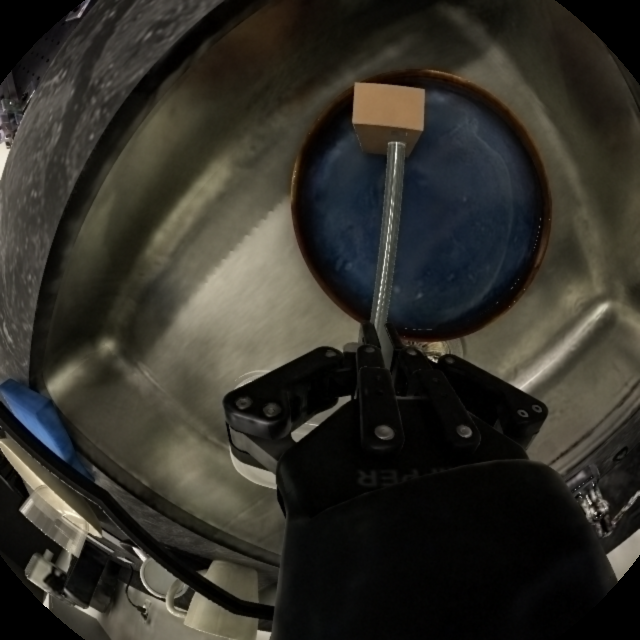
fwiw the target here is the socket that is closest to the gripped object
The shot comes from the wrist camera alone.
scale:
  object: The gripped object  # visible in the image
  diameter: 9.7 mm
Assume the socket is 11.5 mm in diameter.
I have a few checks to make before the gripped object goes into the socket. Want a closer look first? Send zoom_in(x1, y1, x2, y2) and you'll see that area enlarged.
zoom_in(340, 110, 440, 210)
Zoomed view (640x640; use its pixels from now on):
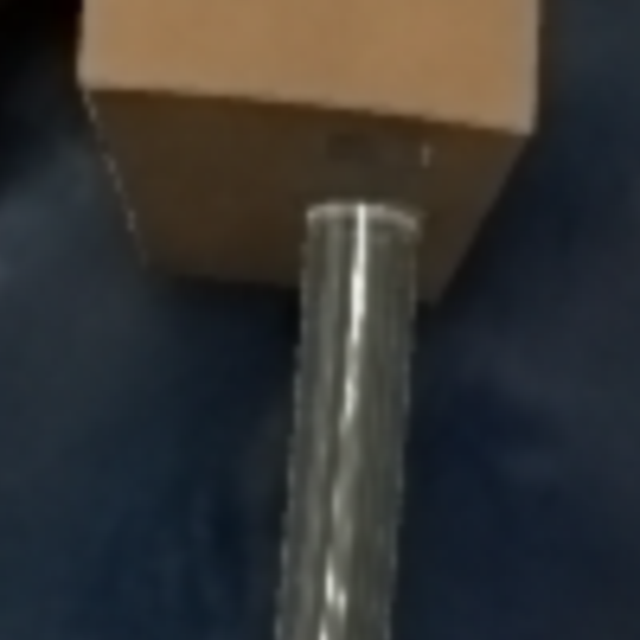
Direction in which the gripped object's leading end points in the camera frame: [0.07, -0.94, -0.34]
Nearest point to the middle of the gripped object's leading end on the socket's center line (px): (361, 236)
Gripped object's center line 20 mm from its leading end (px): (349, 429)
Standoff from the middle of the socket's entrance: 2.8 mm
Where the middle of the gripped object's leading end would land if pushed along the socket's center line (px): (364, 192)
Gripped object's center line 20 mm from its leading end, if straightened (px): (346, 432)
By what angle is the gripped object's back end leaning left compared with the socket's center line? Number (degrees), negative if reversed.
-1
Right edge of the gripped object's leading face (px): (418, 226)
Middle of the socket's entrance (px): (363, 208)
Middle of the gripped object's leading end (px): (362, 220)
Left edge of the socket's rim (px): (300, 201)
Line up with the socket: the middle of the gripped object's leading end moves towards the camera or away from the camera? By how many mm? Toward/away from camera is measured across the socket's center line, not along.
Hard to tell from this view: somewhere between 3.0 mm away and 14.0 mm away. A closer look or another angle would help.
